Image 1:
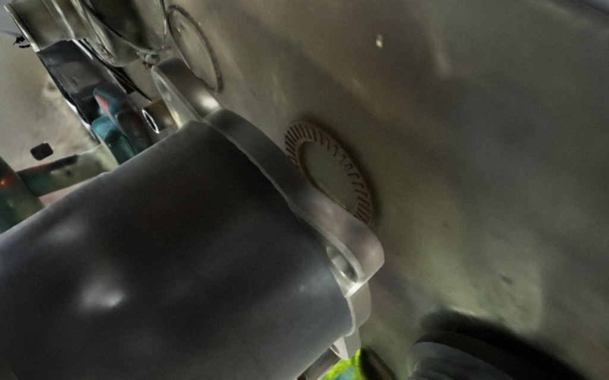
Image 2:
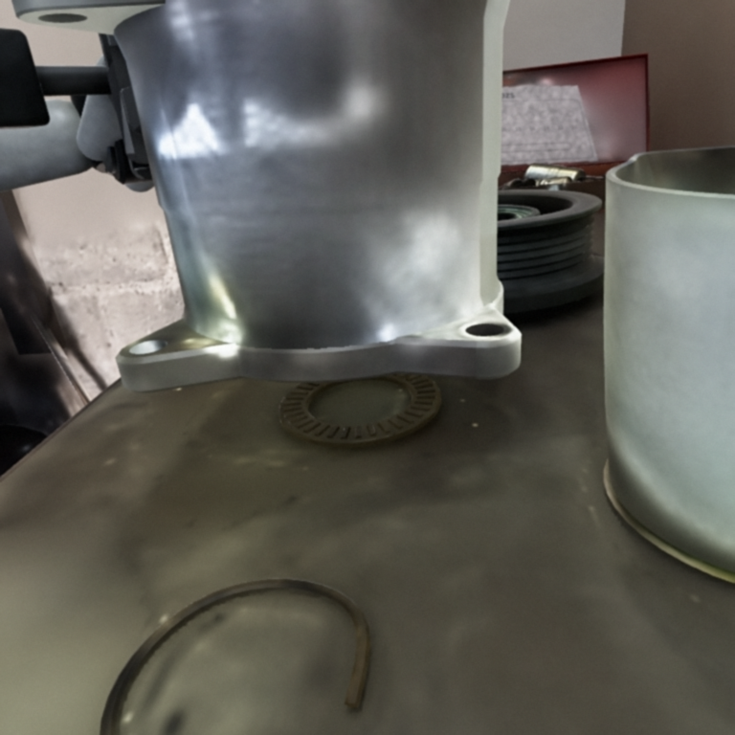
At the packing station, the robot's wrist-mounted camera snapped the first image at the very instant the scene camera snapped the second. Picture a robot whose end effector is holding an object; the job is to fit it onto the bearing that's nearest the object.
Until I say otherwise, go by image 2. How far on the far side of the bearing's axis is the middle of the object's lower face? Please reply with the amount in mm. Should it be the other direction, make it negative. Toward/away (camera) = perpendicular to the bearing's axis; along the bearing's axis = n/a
2.1

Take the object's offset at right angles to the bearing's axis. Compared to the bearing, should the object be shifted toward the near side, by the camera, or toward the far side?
Toward the near side, 2.1 mm.

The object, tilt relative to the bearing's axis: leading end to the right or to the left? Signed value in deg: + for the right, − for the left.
-1
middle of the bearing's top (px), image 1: [323, 179]
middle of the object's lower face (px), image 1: [275, 214]
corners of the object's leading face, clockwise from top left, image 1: [167, 45], [393, 243], [361, 350], [222, 202]
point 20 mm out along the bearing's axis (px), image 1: [293, 201]
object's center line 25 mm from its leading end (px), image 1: [232, 247]
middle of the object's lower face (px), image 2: [344, 320]
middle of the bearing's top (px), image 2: [359, 395]
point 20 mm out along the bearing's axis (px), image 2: [353, 350]
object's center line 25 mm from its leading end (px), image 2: [337, 256]
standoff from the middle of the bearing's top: 32.2 mm
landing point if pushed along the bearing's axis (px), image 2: [353, 394]
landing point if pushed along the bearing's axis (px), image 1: [326, 178]
